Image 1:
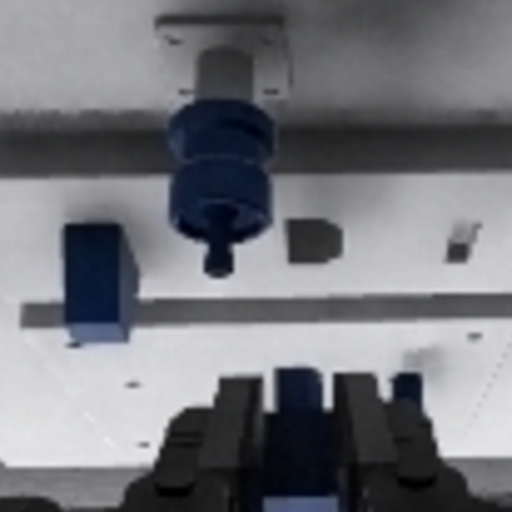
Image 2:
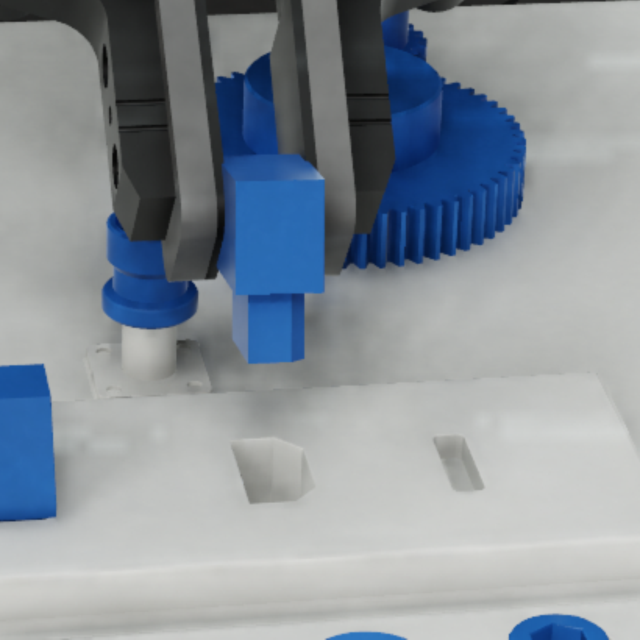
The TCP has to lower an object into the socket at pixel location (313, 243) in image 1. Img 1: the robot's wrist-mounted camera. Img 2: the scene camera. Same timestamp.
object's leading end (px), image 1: (298, 391)
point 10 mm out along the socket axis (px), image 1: (313, 294)
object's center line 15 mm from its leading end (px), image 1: (300, 467)
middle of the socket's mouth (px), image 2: (273, 469)
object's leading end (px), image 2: (268, 350)
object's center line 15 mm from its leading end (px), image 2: (269, 244)
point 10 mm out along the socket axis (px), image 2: (275, 408)
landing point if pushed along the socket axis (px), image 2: (263, 504)
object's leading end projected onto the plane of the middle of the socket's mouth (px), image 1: (298, 266)

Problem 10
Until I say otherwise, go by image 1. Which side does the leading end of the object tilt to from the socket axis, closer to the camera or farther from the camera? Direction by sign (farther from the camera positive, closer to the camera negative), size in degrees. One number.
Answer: 15.3

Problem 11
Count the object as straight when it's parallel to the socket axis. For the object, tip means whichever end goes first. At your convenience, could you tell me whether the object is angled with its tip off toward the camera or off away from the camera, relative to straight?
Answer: Away

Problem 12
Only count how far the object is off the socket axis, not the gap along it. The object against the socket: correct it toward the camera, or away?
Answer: toward the camera

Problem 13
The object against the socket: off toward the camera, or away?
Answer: away
